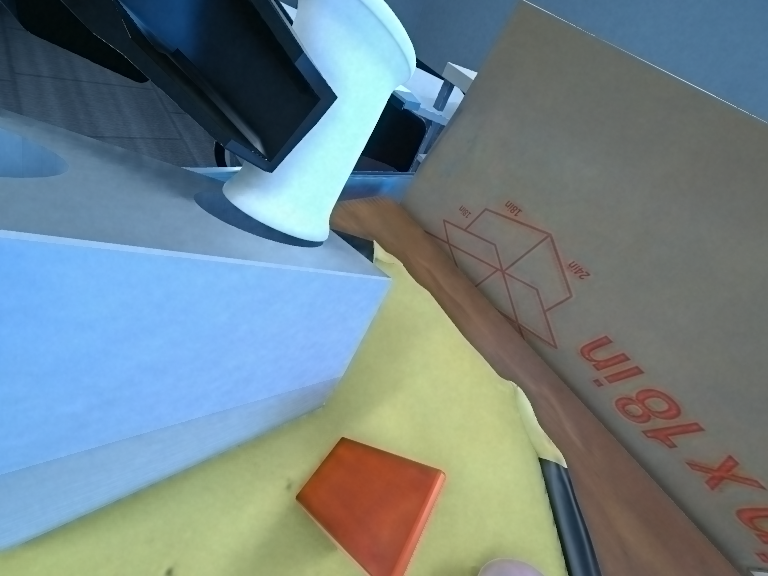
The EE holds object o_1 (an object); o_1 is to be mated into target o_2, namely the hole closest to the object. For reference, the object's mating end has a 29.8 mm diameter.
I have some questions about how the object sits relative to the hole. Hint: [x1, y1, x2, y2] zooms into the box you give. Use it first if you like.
[170, 40, 510, 380]
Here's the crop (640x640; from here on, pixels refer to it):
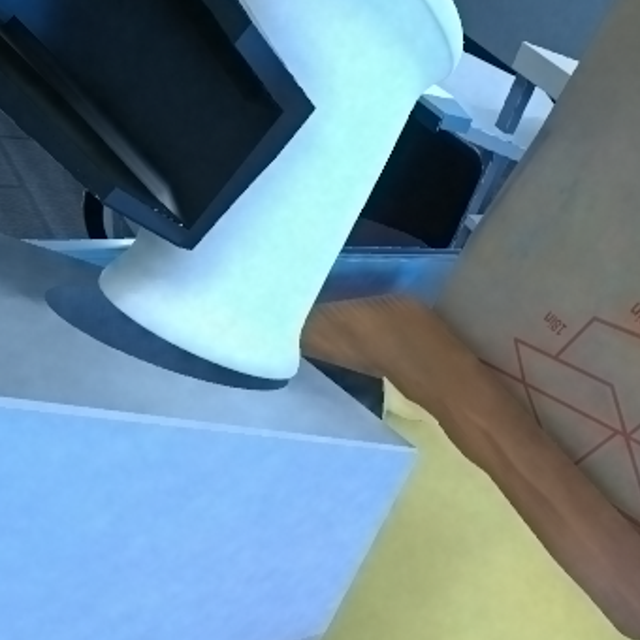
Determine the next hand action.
Swing the object's tail end 4.5° left and 3.1° away from the camera, pivoting on its leading end. Move the object 2.9 mm left and 2.3 mm towards the camera. Then slide it straight in.
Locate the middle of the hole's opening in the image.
(182, 337)
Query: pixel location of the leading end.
(207, 327)
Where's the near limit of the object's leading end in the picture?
(199, 357)
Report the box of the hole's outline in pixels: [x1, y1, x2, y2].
[45, 285, 288, 390]
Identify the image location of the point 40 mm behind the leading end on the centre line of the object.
(326, 52)
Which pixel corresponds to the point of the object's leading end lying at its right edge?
(295, 368)
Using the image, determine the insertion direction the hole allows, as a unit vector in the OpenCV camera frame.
[-0.44, 0.84, 0.31]
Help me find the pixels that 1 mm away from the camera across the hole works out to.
1.7
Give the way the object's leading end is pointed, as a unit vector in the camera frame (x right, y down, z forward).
[-0.52, 0.79, 0.32]
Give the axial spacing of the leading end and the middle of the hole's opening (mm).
2.4 mm
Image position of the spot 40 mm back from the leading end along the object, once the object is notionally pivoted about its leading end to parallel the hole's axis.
(302, 38)
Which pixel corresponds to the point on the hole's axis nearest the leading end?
(186, 322)
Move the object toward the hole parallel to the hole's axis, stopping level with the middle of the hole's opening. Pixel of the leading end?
(203, 341)
